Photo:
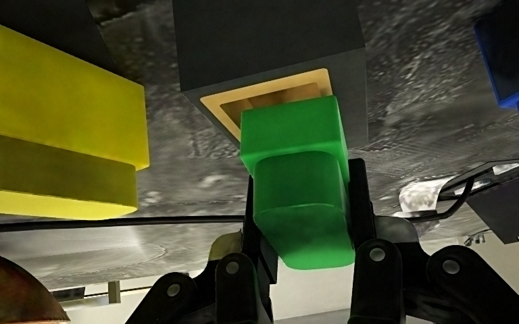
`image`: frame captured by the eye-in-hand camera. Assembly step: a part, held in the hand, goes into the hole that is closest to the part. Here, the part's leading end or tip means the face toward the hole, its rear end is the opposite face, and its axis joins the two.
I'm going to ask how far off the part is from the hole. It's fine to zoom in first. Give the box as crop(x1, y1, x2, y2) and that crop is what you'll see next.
crop(130, 0, 420, 290)
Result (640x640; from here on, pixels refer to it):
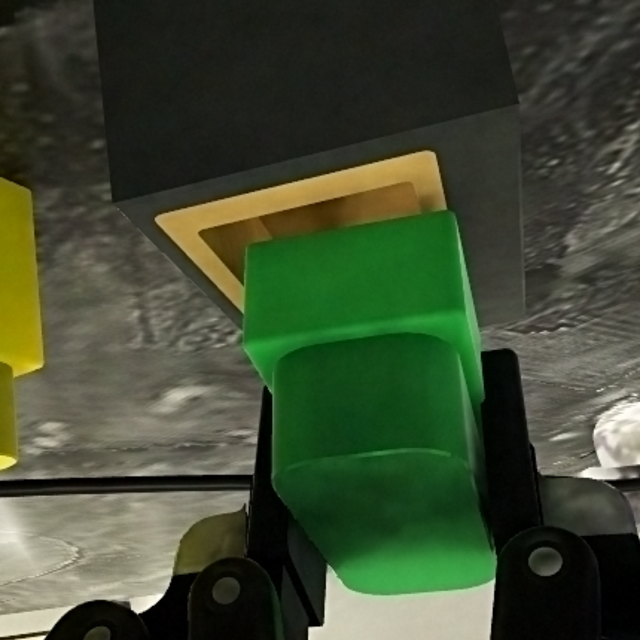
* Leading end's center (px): (385, 337)
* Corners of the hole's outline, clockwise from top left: (195, 231), (411, 180), (449, 313), (295, 345)
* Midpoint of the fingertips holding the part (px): (396, 398)
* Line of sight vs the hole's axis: 69°
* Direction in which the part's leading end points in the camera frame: [0.00, -0.86, 0.52]
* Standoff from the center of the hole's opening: 11.1 mm
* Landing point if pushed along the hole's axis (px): (375, 277)

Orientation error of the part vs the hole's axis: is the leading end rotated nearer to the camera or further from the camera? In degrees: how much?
15° further

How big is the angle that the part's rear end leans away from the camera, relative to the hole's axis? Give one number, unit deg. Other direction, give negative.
-15

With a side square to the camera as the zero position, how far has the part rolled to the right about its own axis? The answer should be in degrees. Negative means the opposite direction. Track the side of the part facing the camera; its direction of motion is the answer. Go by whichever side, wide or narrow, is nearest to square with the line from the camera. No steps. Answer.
-9

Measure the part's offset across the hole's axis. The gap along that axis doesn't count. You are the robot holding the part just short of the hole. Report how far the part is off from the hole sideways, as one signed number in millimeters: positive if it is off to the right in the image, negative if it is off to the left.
+5.7 mm

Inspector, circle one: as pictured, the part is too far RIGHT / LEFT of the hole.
Right

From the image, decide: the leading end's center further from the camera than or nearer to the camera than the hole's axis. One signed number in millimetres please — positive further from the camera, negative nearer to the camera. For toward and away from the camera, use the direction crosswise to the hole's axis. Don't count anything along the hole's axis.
2.2

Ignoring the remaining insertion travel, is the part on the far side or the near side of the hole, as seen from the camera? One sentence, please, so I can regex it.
It is on the far side.
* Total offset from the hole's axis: 6.1 mm
